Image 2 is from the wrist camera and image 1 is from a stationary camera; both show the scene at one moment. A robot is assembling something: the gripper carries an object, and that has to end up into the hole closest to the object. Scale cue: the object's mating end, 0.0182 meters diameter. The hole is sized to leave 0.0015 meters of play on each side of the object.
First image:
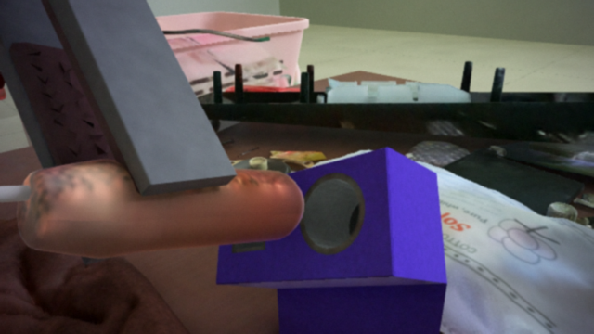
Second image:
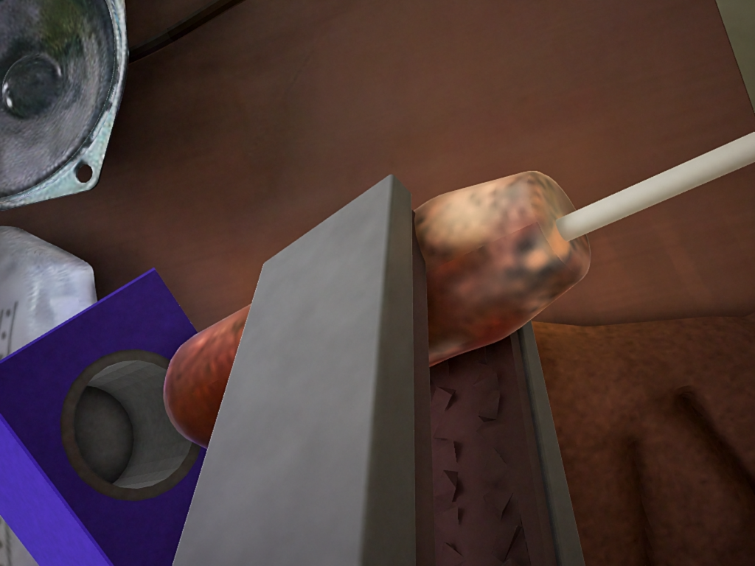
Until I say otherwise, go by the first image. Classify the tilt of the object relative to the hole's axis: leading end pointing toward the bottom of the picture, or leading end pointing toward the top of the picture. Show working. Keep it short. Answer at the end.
Leading end at [288, 204]
50 mm back along its center line: [109, 211]
If it were straight, that would be at [109, 155]
The difference has a component of 52.7 px toward the bottom of the picture
At about 5.41 px/mm, that's 52.7 / 5.41 = 9.7 mm
Its tail end leans asin(9.7 / 50) = 11° that way, so its leading end points toward the top of the picture
=> Up
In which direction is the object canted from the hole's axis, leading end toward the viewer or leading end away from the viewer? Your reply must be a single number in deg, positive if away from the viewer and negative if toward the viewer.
+6
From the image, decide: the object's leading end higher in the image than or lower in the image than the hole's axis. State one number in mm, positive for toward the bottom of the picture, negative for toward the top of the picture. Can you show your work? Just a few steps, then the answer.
Leading end at [288, 204], hole at [330, 212]
Gap along the axis ≈ 18.3 mm
Pushed straight in, it lands at [329, 215]
Its miss has a component of 2.9 px toward the bottom of the picture
Scale that way ≈ 3.29 px/mm
Offset = 2.9 / 3.29 = 0.9 mm
=> +0.9
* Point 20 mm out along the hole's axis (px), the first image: [284, 200]
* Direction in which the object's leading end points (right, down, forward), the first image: [0.64, 0.04, 0.77]
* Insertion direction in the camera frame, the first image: [0.67, 0.25, 0.70]
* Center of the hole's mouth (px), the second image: [137, 422]
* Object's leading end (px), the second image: [195, 404]
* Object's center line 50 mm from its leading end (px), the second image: [466, 273]
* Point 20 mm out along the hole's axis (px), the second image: [196, 404]
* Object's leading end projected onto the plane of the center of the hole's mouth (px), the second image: [141, 420]
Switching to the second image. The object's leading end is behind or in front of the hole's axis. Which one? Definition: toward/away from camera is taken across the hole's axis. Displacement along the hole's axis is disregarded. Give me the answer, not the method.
Behind
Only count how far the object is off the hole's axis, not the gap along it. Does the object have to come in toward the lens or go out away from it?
in
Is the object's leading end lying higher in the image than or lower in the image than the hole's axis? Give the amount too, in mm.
Higher, 0.1 mm
